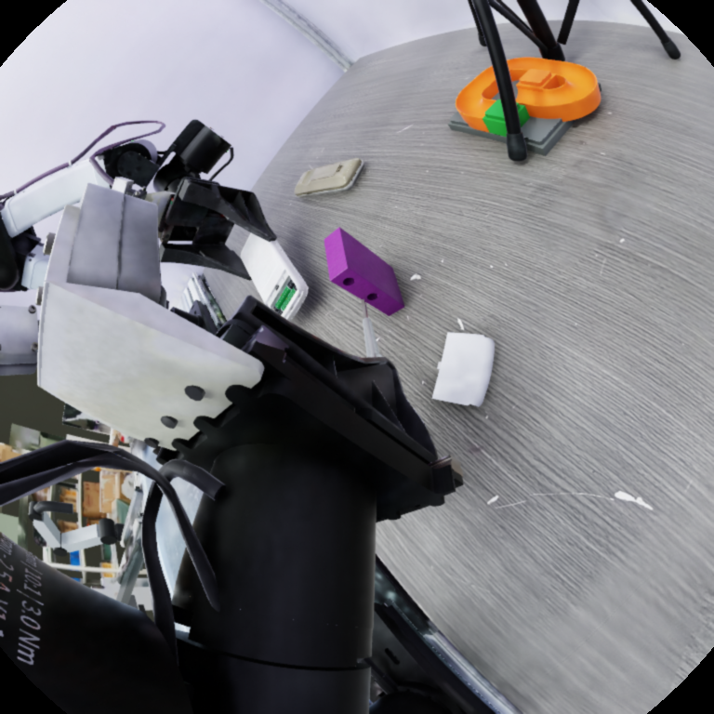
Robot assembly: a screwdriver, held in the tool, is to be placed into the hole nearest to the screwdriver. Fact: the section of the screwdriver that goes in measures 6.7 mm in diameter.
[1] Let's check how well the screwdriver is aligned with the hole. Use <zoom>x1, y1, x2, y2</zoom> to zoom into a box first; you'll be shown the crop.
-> <zoom>310, 260, 410, 360</zoom>
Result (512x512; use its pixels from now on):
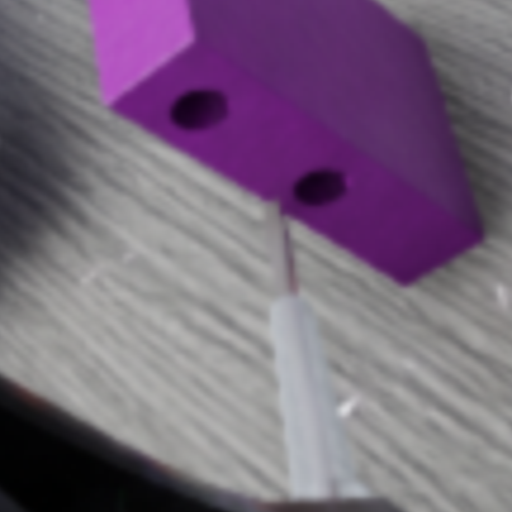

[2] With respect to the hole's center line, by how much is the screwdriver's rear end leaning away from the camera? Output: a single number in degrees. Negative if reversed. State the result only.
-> -12

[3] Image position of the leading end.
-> (270, 204)

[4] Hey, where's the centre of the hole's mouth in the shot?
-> (320, 187)

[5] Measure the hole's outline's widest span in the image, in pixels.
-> 56

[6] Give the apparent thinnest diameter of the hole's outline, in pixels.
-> 35

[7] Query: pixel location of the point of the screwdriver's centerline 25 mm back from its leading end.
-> (292, 318)

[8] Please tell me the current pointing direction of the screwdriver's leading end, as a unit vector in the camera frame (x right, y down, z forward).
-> [-0.11, -0.76, 0.64]

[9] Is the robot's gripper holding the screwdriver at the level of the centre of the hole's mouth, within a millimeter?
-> Yes

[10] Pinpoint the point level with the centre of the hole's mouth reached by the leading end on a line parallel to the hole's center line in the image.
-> (269, 200)

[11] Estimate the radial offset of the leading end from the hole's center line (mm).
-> 8.0

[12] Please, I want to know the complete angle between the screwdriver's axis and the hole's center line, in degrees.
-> 12
